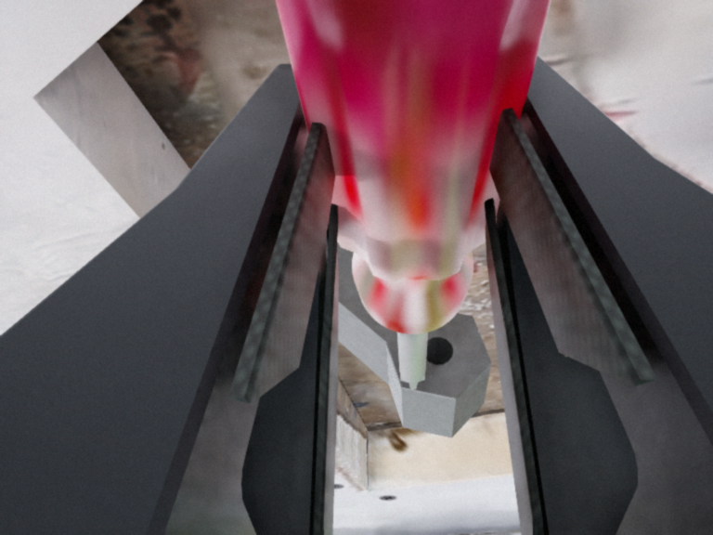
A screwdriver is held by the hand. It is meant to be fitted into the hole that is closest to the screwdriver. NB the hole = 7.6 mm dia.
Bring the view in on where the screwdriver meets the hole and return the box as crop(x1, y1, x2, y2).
crop(320, 290, 490, 460)
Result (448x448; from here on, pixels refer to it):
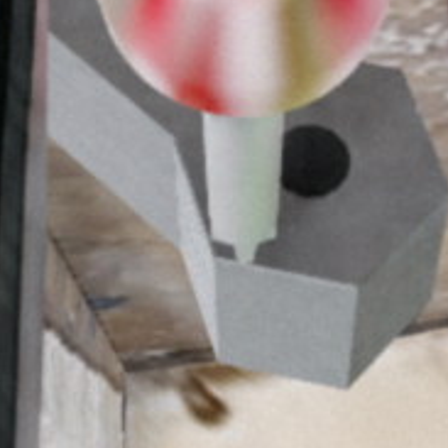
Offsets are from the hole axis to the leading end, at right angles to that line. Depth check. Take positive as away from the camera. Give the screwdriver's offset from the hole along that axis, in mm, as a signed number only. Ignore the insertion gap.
-8.9
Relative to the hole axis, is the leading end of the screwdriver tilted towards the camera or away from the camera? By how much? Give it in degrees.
Away, 10.5°
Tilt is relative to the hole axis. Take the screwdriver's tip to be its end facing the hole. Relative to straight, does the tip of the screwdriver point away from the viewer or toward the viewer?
away
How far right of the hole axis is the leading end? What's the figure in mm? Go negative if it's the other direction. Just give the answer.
-6.1
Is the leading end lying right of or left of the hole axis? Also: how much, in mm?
Left, 6.1 mm
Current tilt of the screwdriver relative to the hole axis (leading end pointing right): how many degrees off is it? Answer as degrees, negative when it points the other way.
-0.6
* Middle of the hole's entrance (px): (310, 160)
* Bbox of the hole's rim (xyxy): [270, 125, 350, 197]
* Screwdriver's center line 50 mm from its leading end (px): (243, 88)
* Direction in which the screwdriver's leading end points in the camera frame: [0.06, 0.34, 0.94]
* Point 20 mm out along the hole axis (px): (315, 63)
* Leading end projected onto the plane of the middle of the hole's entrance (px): (243, 246)
